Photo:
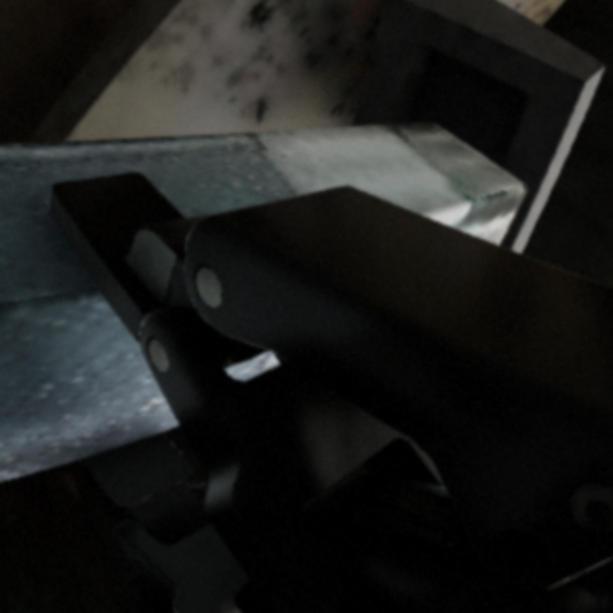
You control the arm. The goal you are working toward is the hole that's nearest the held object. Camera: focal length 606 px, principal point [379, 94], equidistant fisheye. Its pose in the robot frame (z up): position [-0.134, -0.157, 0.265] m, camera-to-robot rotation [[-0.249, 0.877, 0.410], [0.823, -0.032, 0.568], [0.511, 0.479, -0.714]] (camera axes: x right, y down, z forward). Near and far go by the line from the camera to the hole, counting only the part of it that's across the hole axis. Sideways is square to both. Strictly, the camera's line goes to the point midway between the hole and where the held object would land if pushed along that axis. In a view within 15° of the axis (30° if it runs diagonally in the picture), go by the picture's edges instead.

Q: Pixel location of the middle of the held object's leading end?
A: [449, 210]
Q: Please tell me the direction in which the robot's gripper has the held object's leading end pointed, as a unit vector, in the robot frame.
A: [0.16, 0.96, -0.22]
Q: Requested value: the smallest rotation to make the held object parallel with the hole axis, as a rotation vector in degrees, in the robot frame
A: [-11, 4, 8]
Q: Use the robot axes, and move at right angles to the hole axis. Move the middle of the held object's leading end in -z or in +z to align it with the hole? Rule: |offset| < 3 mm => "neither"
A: -z
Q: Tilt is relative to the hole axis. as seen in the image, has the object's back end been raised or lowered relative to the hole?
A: it's been raised.
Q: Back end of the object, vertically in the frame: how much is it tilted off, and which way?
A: 13.8°, up
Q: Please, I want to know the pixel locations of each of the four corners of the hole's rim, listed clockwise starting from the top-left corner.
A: [417, 40], [530, 94], [482, 211], [383, 154]
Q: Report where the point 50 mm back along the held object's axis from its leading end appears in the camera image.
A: [363, 233]
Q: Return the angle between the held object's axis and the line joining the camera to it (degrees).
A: 34.7°
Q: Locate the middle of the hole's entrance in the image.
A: [451, 126]
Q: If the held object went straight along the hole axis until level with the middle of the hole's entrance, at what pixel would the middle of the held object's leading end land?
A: [474, 189]
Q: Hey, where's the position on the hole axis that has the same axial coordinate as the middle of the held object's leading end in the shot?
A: [424, 142]
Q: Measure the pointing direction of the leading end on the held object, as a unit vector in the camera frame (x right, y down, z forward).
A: [0.64, 0.00, 0.77]
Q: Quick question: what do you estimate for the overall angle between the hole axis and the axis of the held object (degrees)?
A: 14.0°
